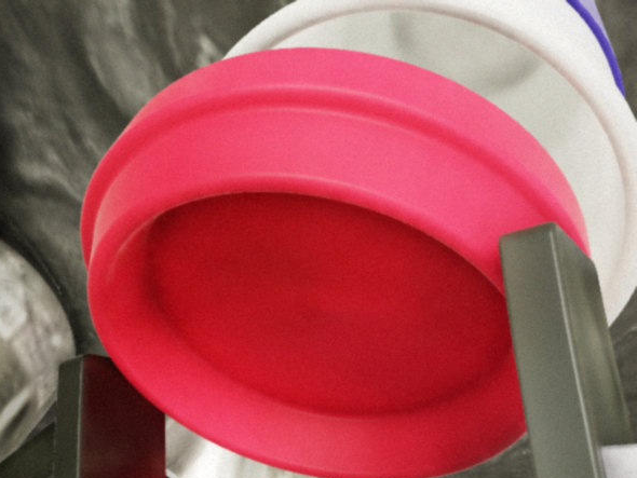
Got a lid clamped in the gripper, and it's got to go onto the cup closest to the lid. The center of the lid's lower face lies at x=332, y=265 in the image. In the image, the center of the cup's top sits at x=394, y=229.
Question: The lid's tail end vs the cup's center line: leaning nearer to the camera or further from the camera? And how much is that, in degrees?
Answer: Further, 8 deg
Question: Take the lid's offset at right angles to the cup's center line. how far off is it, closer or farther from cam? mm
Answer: farther, 7 mm
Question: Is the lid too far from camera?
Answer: Yes
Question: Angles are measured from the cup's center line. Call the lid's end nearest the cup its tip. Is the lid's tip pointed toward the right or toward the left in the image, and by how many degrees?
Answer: Toward the left, 7°
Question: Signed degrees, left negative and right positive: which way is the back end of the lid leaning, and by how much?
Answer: +7°
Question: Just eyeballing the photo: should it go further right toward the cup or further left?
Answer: It should go further right.
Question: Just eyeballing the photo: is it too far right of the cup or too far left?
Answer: It's too far left.
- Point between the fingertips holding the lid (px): x=288, y=259
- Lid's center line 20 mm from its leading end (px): x=310, y=347
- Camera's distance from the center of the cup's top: 13.9 cm
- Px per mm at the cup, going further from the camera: 4.4
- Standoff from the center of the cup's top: 9 mm
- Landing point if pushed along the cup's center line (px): x=343, y=241
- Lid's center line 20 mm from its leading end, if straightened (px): x=301, y=332
